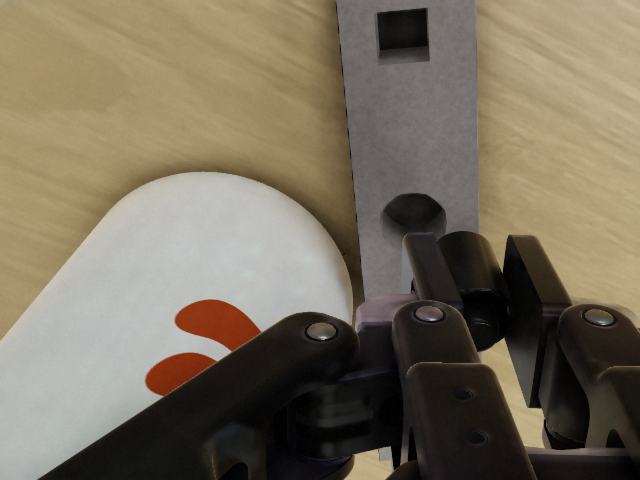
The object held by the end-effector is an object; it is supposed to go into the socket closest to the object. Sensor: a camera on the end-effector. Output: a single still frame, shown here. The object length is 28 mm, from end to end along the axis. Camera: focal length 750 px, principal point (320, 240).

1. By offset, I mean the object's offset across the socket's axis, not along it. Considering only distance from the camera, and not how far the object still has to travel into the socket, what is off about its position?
It is too close to the camera
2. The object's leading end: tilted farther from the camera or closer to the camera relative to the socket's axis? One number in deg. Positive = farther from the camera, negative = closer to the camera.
-10
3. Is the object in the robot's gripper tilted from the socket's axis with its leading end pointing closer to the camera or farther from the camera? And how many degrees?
closer, 10°
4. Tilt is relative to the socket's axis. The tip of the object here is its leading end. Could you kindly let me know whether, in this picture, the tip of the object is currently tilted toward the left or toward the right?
The tip is tilted toward the left.
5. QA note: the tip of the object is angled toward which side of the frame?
Left
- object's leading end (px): (460, 256)
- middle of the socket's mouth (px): (413, 223)
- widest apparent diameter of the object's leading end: 66 px
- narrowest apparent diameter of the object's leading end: 51 px
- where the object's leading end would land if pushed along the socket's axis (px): (454, 213)
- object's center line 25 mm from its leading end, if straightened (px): (468, 312)
